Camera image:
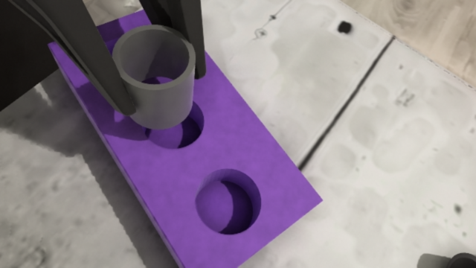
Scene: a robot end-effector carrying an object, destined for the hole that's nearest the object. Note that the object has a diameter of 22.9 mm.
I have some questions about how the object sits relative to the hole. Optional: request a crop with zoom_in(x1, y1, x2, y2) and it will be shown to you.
zoom_in(90, 30, 240, 180)
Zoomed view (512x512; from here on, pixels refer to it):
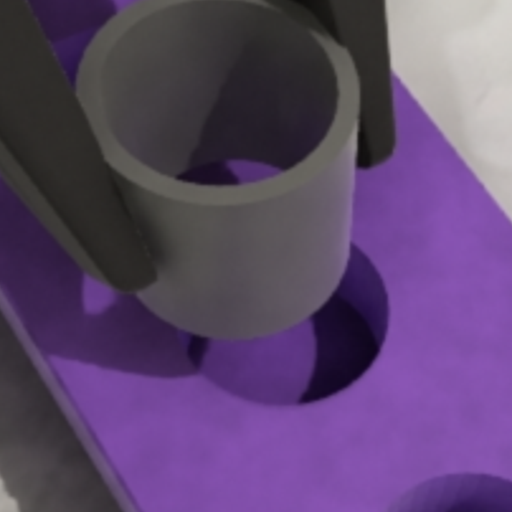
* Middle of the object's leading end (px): (236, 238)
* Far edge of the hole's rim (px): (279, 219)
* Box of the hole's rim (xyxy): [175, 220, 388, 404]
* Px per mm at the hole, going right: 9.0
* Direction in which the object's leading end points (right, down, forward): [-0.16, 0.43, 0.89]
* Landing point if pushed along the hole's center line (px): (241, 300)
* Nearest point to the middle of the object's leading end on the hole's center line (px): (283, 248)
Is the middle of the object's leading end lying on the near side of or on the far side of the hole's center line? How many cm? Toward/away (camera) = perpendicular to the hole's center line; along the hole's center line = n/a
0.1 cm to the far side
